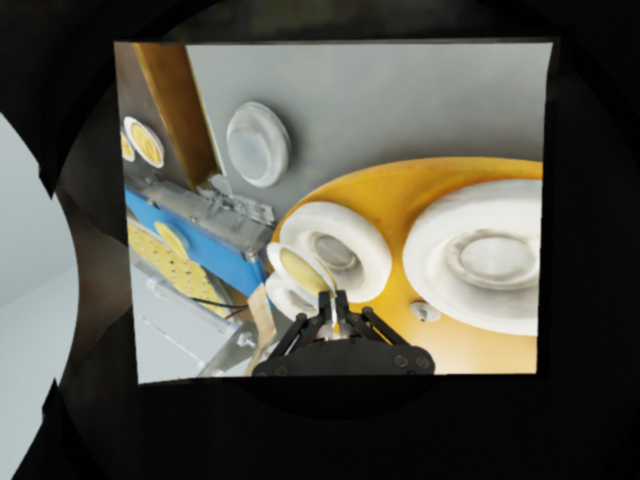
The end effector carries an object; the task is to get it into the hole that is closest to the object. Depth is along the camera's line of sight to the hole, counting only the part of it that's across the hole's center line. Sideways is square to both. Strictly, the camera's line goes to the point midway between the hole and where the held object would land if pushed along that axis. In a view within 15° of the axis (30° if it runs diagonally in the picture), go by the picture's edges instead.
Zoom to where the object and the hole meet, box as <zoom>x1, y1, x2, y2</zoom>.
<zoom>270, 150, 420, 300</zoom>
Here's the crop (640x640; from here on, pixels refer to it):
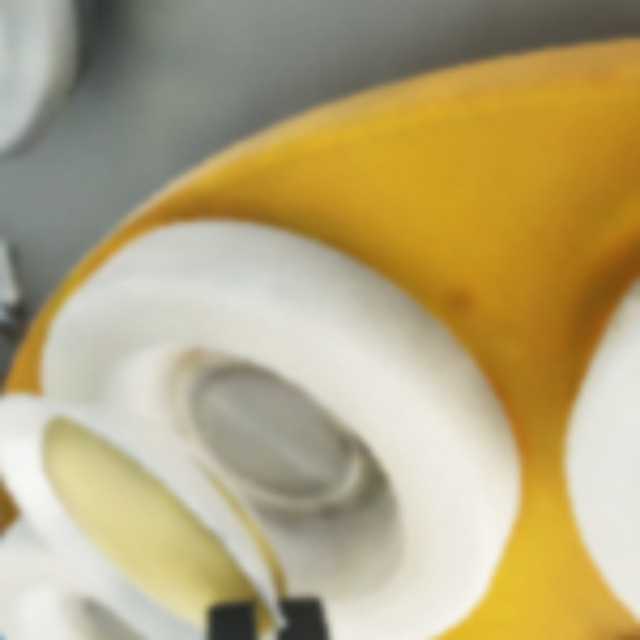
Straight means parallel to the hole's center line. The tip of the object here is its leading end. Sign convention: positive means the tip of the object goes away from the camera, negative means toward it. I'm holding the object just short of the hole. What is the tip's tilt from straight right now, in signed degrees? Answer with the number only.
-9
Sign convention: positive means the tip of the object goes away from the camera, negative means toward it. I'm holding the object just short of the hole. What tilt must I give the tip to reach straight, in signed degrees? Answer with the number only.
9
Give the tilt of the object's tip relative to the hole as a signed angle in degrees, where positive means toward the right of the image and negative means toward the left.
+5°
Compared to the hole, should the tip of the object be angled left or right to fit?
Left.
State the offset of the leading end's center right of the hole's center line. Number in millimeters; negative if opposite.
-9.5
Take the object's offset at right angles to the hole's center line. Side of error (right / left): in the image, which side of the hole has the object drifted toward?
Left
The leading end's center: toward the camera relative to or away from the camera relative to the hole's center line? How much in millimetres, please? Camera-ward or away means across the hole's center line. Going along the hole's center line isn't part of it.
toward, 1.6 mm
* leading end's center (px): (176, 498)
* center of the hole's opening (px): (244, 485)
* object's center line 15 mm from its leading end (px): (126, 551)
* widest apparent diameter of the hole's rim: 342 px
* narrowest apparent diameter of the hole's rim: 197 px
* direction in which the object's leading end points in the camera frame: [0.61, -0.62, 0.49]
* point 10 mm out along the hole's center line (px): (221, 518)
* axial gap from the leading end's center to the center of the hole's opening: 13.6 mm
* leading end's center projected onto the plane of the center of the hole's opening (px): (210, 453)
